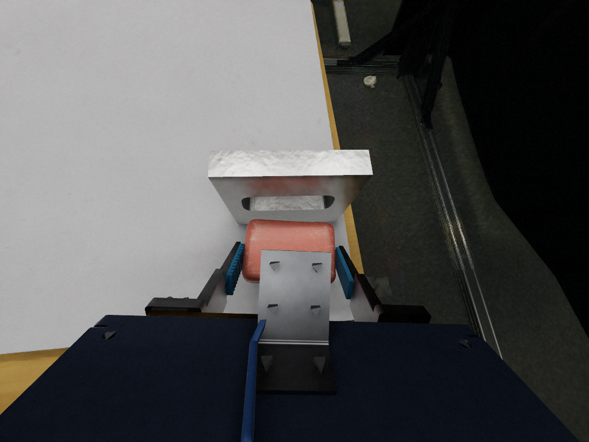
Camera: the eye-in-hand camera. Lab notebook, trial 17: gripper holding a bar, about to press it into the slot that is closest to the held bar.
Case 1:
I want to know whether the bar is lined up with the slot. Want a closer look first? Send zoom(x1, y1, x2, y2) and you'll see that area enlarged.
zoom(210, 130, 370, 290)
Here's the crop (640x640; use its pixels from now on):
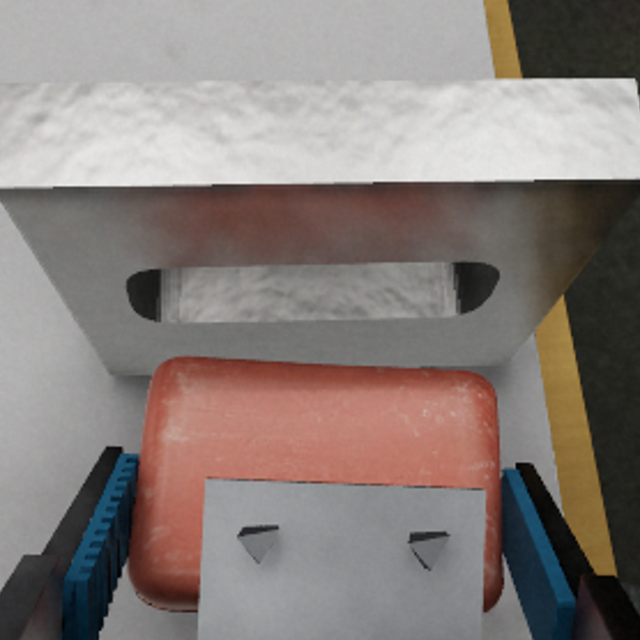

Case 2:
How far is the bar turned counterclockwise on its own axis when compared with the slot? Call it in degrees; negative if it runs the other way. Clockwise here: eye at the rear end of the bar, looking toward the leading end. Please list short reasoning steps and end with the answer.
Across its leading end, its midline runs from [168, 366] to [476, 381]
Matched to the slot, that would run from [167, 365] to [476, 381]
So it's rolled about 0°
=> 0

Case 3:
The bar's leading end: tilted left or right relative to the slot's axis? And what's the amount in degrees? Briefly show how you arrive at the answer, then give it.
Leading end at [323, 373]
20 mm back along its center line: [319, 456]
If it were straight, that would be at [326, 458]
The difference has a component of 7.2 px left
At about 4.44 px/mm, that's 7.2 / 4.44 = 1.6 mm
Its rear end leans asin(1.6 / 20) = 5° that way, so its leading end points right
=> Right, 5°

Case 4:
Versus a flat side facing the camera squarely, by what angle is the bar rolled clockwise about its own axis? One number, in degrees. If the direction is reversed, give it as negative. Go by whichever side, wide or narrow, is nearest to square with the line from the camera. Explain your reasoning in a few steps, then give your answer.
Across its leading end, its midline runs from [168, 366] to [476, 381]
Square to the camera, that would run from [168, 367] to [477, 380]
So it's rolled about 1° clockwise
=> 1

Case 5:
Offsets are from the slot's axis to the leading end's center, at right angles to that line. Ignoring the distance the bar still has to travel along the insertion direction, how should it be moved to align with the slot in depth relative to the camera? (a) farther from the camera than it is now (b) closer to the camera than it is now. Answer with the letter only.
b

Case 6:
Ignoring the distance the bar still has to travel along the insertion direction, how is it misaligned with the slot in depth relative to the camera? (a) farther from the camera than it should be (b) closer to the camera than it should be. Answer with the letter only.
a

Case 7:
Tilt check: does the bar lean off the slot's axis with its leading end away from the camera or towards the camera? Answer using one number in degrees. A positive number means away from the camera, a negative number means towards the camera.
5

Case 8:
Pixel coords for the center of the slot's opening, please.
[313, 294]

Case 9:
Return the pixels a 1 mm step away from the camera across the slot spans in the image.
1.7

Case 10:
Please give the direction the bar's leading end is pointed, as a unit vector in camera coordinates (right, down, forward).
[0.03, -0.92, 0.38]

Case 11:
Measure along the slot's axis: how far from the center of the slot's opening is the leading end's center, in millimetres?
14.9 mm

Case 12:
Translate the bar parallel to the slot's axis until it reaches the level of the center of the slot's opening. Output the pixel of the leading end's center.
[320, 313]
